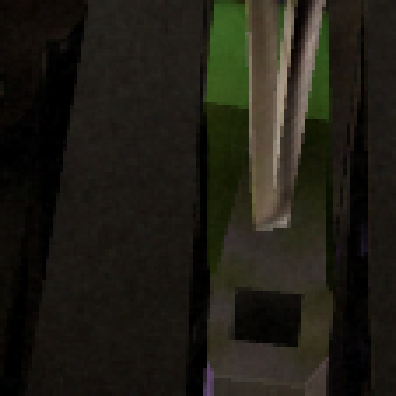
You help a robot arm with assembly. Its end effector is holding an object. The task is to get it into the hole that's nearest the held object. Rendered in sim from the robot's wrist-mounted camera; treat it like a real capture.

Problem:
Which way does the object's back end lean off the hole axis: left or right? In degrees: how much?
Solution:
Right, 1°
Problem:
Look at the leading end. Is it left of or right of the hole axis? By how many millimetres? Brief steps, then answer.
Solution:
Leading end at (269, 209), hole at (266, 316)
Gap along the axis ≈ 19.1 mm
Pushed straight in, it lands at (265, 326)
Its miss has a component of 0.9 px left
Scale that way ≈ 8.12 px/mm
Offset = 0.9 / 8.12 = 0.1 mm
Final answer: Left, 0.1 mm
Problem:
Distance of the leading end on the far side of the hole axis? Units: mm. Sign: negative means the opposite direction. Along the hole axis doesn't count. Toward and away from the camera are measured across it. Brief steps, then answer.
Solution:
Leading end at (269, 209), hole at (266, 316)
Gap along the axis ≈ 19.1 mm
Pushed straight in, it lands at (265, 326)
Its miss has a component of 9.6 px towards the camera
Scale that way ≈ 6.4 px/mm
Offset = 9.6 / 6.4 = 1.5 mm
Final answer: -1.5
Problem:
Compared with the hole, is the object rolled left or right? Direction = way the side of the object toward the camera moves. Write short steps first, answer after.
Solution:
Across its leading end, its midline runs from (252, 209) to (285, 208)
Matched to the hole, that would run from (252, 207) to (285, 211)
So it's rolled about 10° right
Final answer: Right
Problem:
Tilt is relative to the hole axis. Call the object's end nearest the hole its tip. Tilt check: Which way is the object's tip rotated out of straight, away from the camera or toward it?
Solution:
The tip is rotated 8° away from the camera.
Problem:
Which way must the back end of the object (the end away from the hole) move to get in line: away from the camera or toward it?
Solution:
Away from the camera
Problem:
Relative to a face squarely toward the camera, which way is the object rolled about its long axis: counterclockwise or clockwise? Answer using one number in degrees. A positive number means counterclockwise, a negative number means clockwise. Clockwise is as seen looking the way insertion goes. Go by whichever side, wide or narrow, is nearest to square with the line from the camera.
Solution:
7
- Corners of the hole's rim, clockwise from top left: (235, 287), (303, 295), (298, 348), (227, 339)
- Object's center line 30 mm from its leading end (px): (278, 25)
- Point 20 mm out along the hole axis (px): (270, 194)
